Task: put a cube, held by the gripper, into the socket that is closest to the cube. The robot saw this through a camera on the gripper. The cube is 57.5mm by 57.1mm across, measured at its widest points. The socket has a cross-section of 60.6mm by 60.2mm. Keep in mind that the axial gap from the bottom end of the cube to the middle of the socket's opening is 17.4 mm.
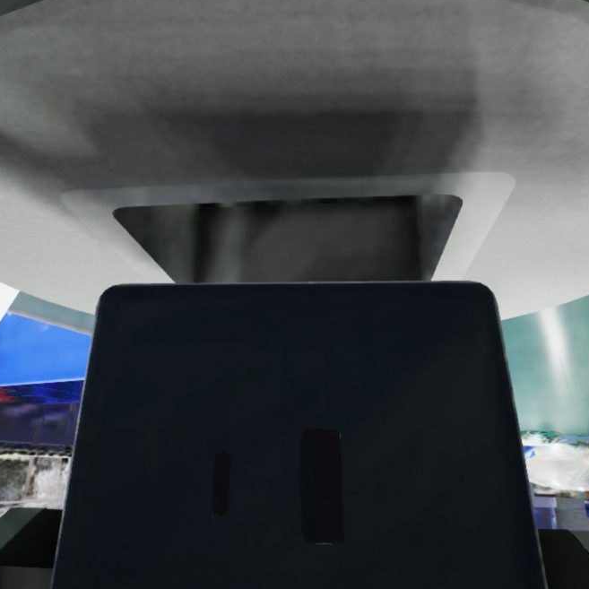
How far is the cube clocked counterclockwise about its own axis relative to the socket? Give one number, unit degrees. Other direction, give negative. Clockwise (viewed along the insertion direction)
-4

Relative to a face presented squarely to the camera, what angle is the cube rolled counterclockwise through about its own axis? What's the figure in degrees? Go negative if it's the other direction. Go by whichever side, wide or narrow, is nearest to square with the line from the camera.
1

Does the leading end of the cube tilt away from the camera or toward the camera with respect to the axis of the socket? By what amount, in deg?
away, 5°

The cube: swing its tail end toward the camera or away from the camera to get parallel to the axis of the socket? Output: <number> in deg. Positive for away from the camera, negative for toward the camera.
5

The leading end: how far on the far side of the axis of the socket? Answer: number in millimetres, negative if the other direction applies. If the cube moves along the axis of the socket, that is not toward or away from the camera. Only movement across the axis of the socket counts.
-9.6

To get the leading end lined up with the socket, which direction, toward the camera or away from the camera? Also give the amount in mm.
away, 9.6 mm

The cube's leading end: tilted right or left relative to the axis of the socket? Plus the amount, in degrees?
left, 1°

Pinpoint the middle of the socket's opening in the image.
(295, 263)

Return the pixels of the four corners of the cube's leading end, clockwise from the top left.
(105, 275), (487, 271), (417, 369), (181, 369)

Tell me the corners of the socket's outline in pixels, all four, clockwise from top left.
(104, 206), (467, 192), (422, 301), (195, 305)

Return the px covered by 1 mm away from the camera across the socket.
1.6

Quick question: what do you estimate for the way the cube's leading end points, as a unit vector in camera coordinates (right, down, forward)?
[0.01, -0.90, 0.44]

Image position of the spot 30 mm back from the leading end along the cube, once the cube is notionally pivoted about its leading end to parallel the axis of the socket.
(294, 509)

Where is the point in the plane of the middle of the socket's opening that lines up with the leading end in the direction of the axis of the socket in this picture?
(296, 246)
